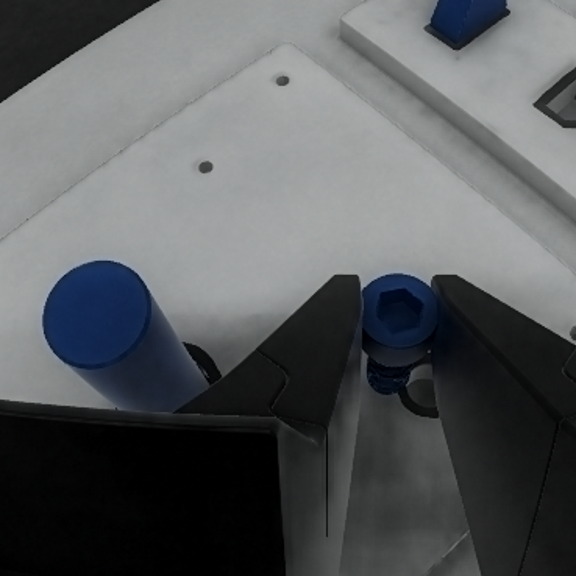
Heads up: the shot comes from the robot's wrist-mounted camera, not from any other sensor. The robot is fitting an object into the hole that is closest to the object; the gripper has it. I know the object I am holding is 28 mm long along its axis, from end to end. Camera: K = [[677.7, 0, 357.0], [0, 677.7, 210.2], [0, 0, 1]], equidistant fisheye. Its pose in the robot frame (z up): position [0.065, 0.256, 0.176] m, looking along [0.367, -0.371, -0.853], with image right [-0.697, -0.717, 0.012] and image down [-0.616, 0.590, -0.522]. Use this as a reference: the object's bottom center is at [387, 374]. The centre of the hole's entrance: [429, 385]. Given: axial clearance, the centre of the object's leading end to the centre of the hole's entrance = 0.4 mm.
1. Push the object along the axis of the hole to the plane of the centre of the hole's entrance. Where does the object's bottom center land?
[387, 375]

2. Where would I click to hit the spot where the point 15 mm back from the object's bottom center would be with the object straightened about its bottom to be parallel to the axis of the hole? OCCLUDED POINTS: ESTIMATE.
[392, 347]

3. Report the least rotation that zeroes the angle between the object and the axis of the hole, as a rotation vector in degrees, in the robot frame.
[-2, -2, 0]

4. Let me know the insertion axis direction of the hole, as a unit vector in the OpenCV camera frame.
[-0.01, 0.52, 0.85]

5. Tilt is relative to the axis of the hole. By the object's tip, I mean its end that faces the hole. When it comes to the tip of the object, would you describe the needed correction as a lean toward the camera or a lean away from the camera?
Away

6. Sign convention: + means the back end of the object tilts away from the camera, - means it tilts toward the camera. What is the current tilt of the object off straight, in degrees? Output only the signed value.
+2.8

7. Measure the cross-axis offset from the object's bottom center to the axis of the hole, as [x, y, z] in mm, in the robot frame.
[-7.0, -4.2, 0.0]

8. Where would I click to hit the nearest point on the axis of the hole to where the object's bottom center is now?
[429, 384]

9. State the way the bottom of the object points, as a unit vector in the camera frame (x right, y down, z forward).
[-0.02, 0.56, 0.83]

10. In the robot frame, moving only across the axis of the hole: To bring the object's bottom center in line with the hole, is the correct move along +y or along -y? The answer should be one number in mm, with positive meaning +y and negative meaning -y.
-4
